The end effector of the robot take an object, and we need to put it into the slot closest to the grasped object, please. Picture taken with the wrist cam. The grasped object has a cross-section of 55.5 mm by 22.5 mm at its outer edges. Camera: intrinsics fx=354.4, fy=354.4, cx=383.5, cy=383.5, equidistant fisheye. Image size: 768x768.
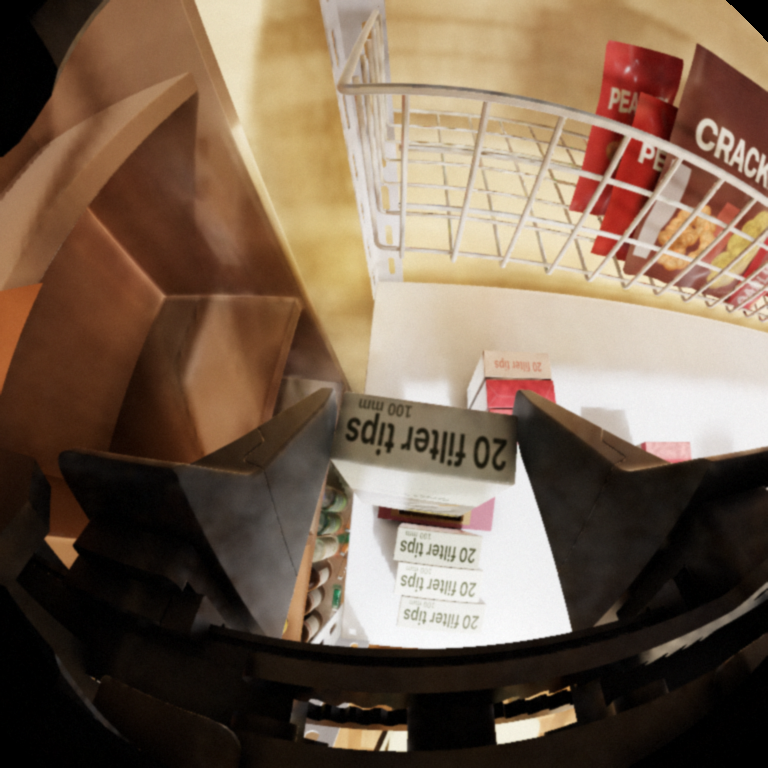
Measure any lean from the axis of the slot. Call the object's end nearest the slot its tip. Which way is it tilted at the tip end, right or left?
left

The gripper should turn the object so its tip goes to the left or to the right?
So the tip goes to the right.

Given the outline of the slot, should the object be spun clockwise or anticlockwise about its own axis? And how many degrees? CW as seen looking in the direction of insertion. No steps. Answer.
Anticlockwise, 0.7°

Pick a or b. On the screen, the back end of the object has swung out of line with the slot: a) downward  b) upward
b

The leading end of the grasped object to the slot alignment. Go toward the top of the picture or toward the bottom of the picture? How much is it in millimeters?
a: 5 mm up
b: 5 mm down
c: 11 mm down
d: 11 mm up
b

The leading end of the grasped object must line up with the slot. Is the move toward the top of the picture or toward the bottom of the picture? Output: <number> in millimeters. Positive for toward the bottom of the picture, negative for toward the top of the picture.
5
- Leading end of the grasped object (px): [412, 491]
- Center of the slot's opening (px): [432, 504]
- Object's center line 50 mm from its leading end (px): [418, 473]
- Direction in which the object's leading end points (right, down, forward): [0.03, 0.45, 0.89]
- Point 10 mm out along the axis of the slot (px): [433, 504]
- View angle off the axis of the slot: 3.8°

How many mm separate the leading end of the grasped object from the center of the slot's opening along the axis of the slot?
Can't tell exactly when looking along the axis: probably 92 to 125 mm. A side view would help.
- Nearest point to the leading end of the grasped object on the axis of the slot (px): [444, 498]
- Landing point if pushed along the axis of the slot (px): [412, 499]
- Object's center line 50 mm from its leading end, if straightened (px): [413, 484]
